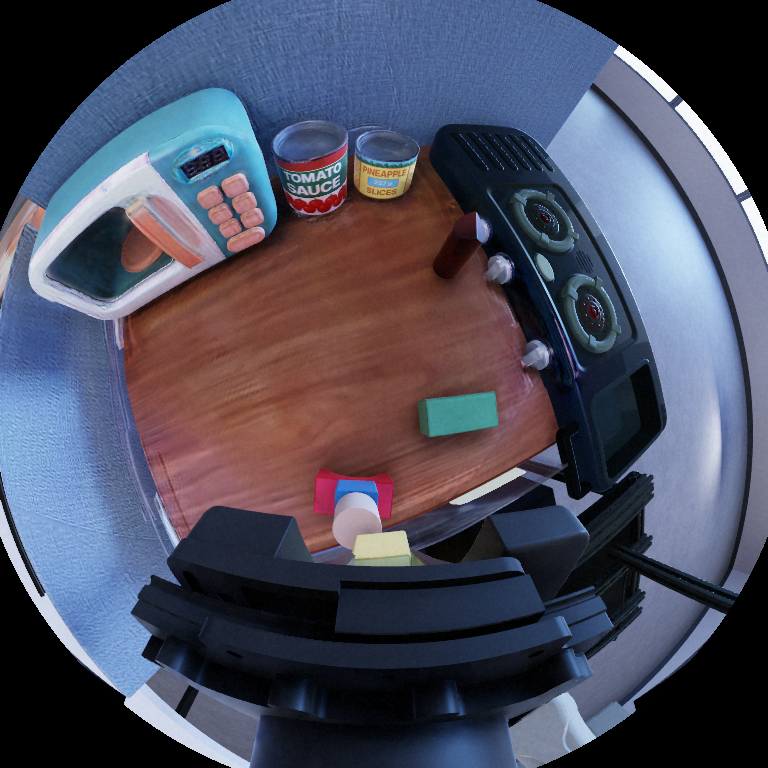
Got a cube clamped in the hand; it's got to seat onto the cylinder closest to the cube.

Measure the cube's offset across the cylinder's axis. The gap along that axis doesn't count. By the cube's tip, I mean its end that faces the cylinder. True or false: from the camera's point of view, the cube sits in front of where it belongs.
False
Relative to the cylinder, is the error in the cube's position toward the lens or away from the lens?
Away from the lens
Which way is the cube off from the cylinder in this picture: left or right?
right
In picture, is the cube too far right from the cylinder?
Yes
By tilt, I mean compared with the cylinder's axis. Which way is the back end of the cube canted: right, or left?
It's canted left.
